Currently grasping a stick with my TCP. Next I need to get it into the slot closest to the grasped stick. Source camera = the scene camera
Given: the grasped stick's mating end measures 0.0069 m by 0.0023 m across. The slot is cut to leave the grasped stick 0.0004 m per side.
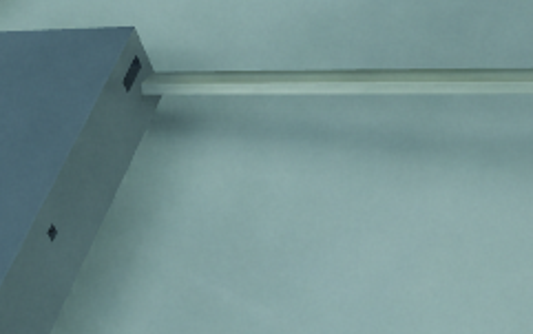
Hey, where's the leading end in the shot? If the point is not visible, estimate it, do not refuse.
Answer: [148, 83]
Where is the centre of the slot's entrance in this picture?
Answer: [132, 73]
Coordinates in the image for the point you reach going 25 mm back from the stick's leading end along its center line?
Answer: [270, 82]
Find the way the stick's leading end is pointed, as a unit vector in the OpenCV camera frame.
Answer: [-0.85, -0.01, 0.53]
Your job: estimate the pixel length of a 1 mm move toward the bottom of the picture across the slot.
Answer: 5.2
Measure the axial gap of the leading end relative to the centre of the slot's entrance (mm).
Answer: 2
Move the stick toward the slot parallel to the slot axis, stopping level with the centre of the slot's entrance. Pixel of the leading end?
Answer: [140, 83]
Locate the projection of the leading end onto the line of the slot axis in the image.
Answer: [140, 73]
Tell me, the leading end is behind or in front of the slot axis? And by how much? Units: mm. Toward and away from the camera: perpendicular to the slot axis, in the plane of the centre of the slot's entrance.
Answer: 3 mm behind
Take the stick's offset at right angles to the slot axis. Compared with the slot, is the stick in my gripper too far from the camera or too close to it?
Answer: It's too far from the camera.
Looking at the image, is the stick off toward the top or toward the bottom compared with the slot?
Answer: It's off toward the bottom of the image.
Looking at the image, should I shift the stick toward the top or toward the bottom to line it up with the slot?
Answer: Shift it toward the top of the image.
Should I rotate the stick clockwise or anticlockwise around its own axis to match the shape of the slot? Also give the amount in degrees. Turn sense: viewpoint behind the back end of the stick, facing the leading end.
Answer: Hard to tell from this view: somewhere between 5° anticlockwise and 34° anticlockwise. I'd look again from closer, or from another side.
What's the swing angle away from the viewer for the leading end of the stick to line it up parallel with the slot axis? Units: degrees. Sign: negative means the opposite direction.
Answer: 0
